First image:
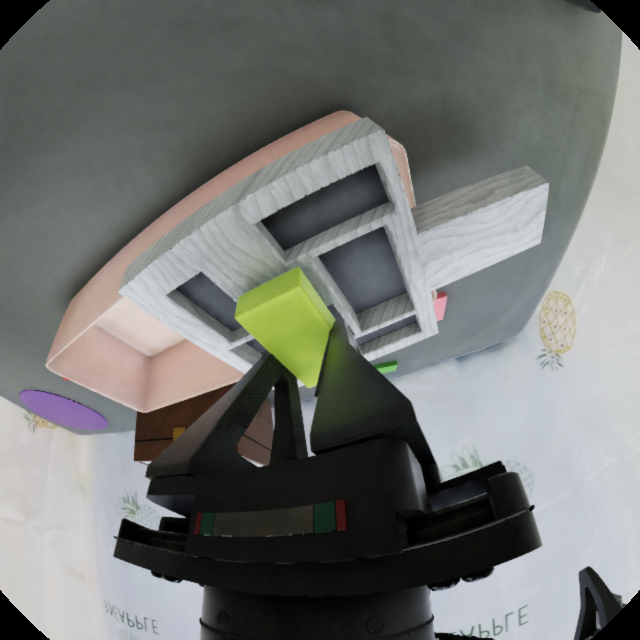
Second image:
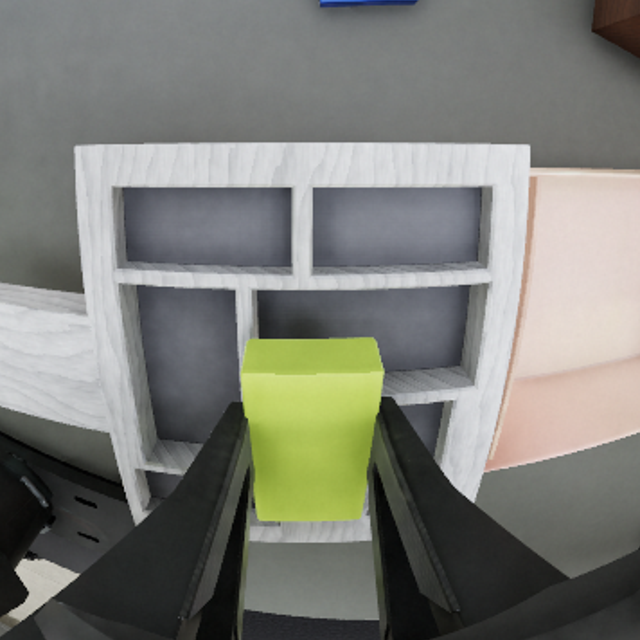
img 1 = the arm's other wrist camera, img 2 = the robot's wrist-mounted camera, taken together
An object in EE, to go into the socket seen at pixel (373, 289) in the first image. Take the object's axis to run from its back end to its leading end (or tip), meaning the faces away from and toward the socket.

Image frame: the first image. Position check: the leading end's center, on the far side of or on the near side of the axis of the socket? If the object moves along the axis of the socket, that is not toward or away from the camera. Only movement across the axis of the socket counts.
far side
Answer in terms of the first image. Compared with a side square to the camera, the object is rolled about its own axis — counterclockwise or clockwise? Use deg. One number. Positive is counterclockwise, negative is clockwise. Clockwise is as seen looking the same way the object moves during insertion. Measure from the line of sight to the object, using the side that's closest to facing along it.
26
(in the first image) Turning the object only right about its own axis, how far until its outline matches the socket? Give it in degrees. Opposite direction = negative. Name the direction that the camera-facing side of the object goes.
1
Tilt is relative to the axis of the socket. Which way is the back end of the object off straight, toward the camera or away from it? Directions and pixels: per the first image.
Toward the camera, by 9°.
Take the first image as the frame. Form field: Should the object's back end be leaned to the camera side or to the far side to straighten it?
The back end should be leaned 9° to the far side.
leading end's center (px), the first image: [303, 326]
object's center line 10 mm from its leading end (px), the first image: [304, 343]
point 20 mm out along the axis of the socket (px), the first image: [386, 324]
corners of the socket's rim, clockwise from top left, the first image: [310, 260], [389, 224], [416, 310], [361, 333]
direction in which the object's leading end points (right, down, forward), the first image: [-0.09, -0.70, 0.71]
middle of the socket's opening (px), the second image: [183, 390]
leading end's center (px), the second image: [310, 425]
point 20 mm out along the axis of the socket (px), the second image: [162, 433]
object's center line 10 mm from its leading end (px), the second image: [310, 454]
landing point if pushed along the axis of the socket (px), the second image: [309, 410]
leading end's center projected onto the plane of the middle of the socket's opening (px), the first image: [300, 313]
